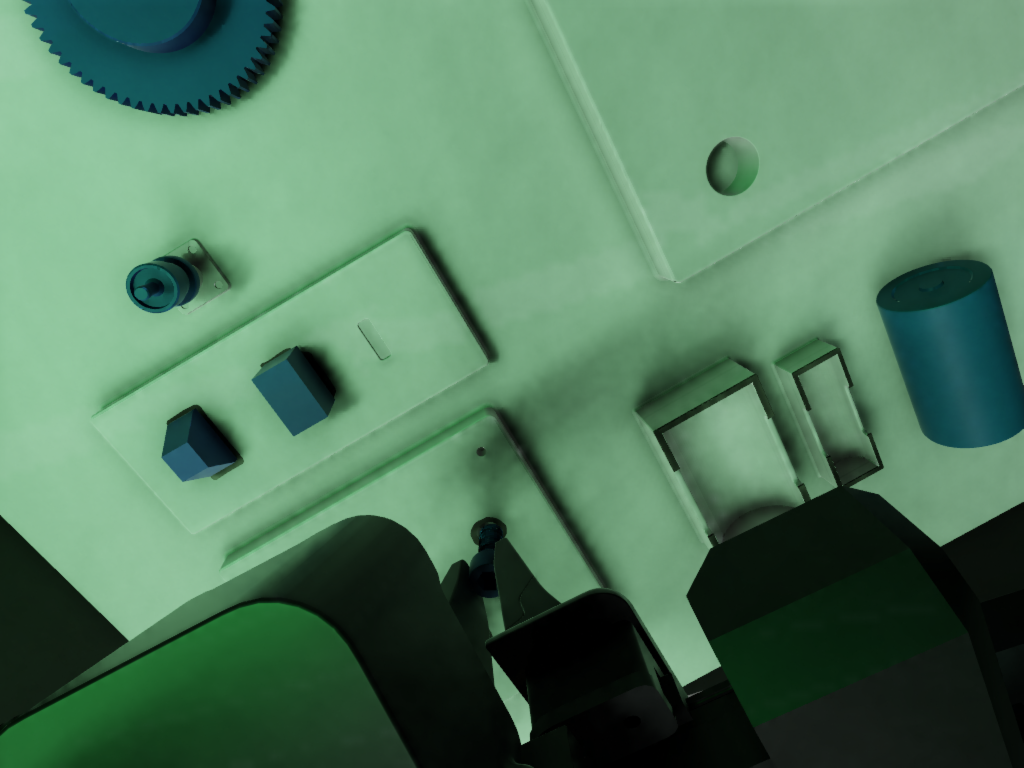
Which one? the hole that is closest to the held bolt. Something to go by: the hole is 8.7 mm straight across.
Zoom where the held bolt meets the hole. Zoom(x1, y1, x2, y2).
zoom(440, 490, 540, 590)
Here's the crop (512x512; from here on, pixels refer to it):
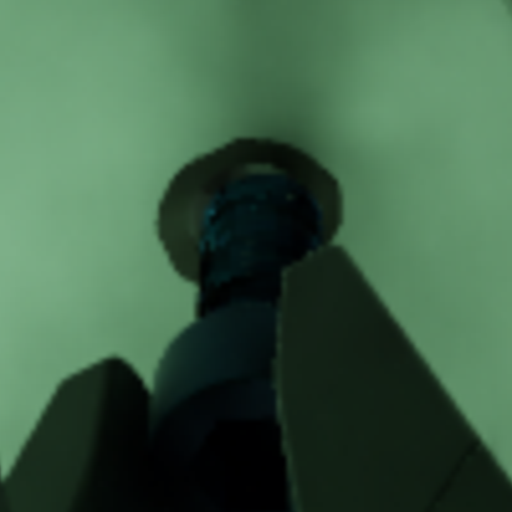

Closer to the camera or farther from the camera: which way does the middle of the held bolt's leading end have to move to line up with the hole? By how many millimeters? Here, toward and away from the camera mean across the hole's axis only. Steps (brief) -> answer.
Leading end at [262, 221], hole at [249, 219]
Gap along the axis ≈ 4.4 mm
Pushed straight in, it lands at [256, 188]
Its miss has a component of 29.5 px closer to the camera
Scale that way ≈ 12.42 px/mm
Offset = 29.5 / 12.42 = 2.4 mm
Final answer: Farther, 2.4 mm

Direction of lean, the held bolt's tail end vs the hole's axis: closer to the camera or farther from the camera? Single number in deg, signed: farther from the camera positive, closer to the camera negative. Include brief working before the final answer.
If it were straight, the held bolt would be seen about 32° from end-on
It's seen about 31° from end-on
Its tail end leans 32 - 31 = 1° closer to the camera, so its leading end points farther from the camera
Final answer: -1

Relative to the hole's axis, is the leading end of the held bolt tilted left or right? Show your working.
Leading end at [262, 221]
20 mm back along its center line: [258, 391]
If it were straight, that would be at [294, 391]
The difference has a component of 35.2 px left
At about 15.96 px/mm, that's 35.2 / 15.96 = 2.2 mm
Its tail end leans asin(2.2 / 20) = 6° that way, so its leading end points right
Final answer: Right
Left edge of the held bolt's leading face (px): [202, 230]
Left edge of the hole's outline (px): [187, 231]
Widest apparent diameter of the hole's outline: 126 px
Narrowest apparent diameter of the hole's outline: 108 px
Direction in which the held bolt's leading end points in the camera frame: [-0.02, -0.31, 0.95]
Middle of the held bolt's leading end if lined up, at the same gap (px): [255, 253]
